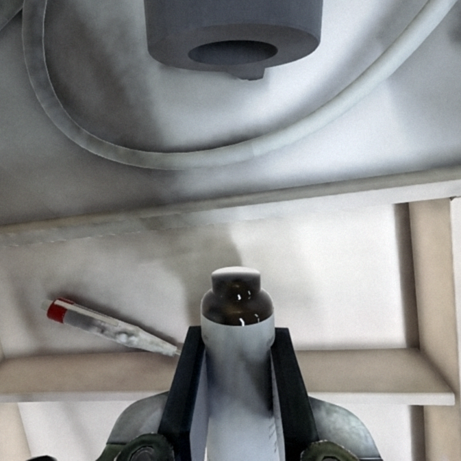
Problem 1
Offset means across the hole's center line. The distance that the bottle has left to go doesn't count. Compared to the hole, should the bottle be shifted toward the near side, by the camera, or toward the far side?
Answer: Toward the far side, 7.4 mm.

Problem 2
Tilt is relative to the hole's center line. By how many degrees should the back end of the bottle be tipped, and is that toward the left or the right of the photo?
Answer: 2°, toward the left.

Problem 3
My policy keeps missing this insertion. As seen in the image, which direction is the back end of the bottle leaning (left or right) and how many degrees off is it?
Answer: Right, 2 degrees

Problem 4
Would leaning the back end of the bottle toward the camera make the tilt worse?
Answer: Yes

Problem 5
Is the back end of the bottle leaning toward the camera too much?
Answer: Yes

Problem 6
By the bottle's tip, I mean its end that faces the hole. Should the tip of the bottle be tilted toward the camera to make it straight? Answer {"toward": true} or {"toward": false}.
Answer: {"toward": true}
